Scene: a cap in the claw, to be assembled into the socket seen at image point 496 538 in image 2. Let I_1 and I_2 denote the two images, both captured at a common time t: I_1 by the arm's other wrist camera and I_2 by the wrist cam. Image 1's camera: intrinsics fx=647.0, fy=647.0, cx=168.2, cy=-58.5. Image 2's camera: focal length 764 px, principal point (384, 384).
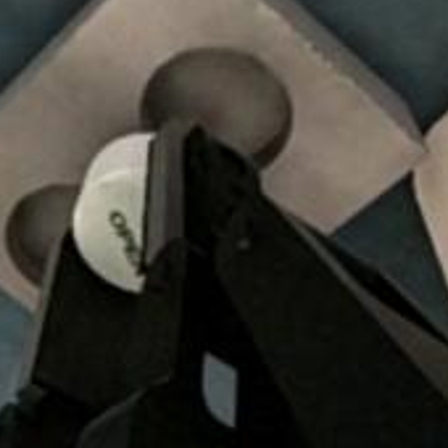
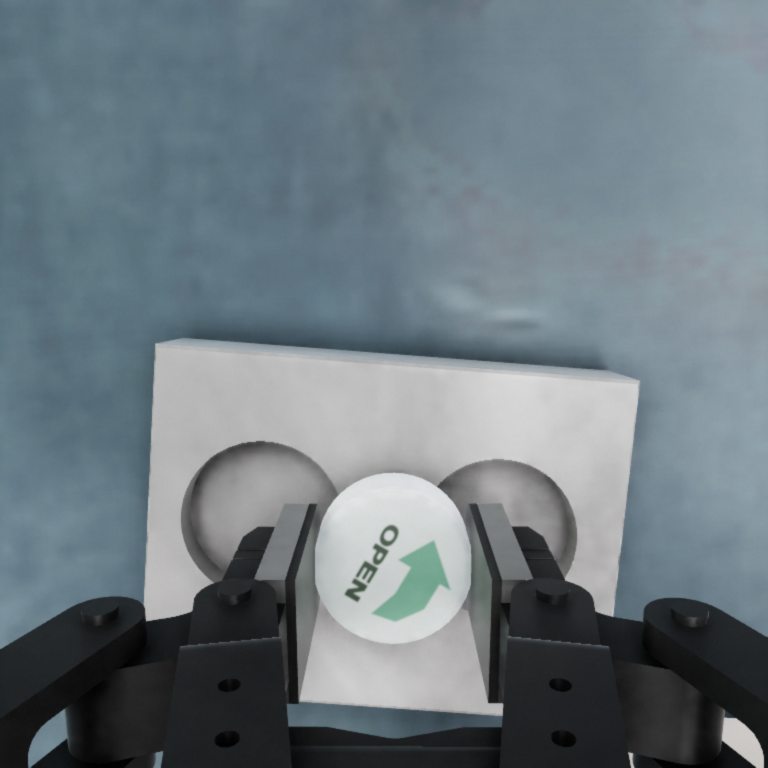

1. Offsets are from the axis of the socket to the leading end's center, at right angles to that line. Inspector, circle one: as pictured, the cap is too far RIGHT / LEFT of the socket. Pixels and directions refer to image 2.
Left
